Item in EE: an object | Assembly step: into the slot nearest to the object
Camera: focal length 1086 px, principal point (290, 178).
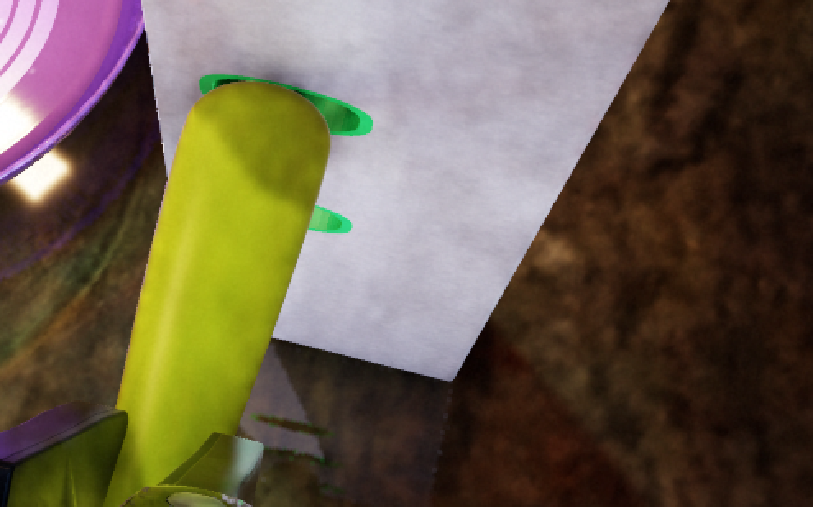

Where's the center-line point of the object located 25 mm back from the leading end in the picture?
(233, 216)

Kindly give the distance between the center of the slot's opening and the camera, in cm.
18.0 cm

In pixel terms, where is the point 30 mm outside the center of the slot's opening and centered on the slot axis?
(237, 267)

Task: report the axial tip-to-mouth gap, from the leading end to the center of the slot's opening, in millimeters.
1.1

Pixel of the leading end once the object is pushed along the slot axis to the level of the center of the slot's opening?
(273, 82)

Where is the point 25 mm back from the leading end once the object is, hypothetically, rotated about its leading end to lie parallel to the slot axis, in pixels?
(230, 224)

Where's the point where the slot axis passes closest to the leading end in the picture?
(283, 111)

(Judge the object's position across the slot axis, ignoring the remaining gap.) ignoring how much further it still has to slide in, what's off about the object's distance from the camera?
it's too close

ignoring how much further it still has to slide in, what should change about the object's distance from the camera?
make it farther

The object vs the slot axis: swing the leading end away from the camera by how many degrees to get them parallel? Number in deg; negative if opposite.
-7
